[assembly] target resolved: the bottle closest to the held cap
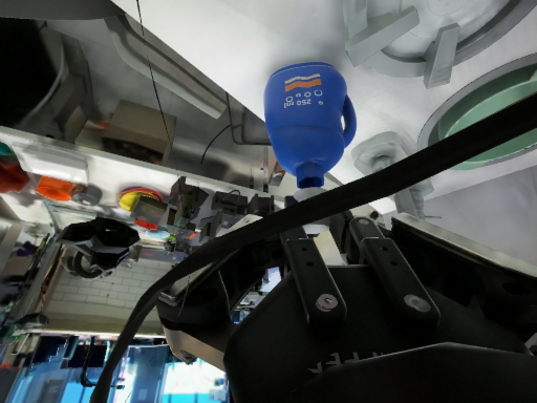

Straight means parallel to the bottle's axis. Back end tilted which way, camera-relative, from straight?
Away from the camera.

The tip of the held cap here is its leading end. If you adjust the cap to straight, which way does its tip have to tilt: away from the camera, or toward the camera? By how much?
Away from the camera, 6 degrees

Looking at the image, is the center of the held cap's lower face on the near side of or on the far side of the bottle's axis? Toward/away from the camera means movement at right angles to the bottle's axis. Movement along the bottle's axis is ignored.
Near side

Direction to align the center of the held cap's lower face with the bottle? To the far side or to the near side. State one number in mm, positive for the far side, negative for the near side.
4
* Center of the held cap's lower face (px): (311, 195)
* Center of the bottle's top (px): (310, 183)
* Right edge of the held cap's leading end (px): (331, 193)
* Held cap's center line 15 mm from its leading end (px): (313, 216)
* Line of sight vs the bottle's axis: 56 degrees
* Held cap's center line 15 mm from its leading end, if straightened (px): (313, 215)
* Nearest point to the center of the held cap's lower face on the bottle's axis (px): (311, 198)
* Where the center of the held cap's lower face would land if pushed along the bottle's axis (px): (310, 180)
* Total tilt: 6 degrees
